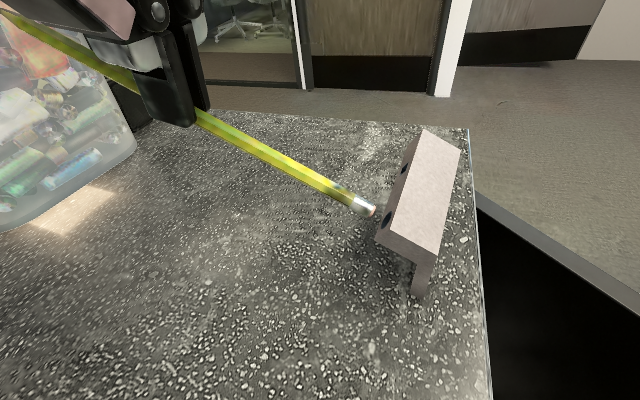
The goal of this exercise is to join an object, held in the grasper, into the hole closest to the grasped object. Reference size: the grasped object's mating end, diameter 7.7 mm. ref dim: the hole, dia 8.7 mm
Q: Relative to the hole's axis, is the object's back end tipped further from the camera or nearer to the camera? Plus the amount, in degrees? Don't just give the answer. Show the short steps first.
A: If it were straight, the object would be seen about 77° from end-on
It's seen about 78° from end-on
Its back end leans 78 - 77 = 1° further from the camera, so its leading end points nearer to the camera
=> further, 1 degree

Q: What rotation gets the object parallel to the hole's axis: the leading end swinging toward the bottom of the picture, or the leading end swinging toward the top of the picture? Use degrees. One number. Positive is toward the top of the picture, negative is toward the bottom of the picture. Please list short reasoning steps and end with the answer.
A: Leading end at (373, 211)
50 mm back along its center line: (279, 161)
If it were straight, that would be at (280, 160)
The difference has a component of 0.8 px toward the bottom of the picture
At about 2.15 px/mm, that's 0.8 / 2.15 = 0.4 mm
Its back end leans asin(0.4 / 50) = 0° that way
=> 0
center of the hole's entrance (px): (386, 220)
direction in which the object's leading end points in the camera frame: [0.88, 0.48, 0.04]
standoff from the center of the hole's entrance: 8.4 mm
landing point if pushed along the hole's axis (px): (388, 220)
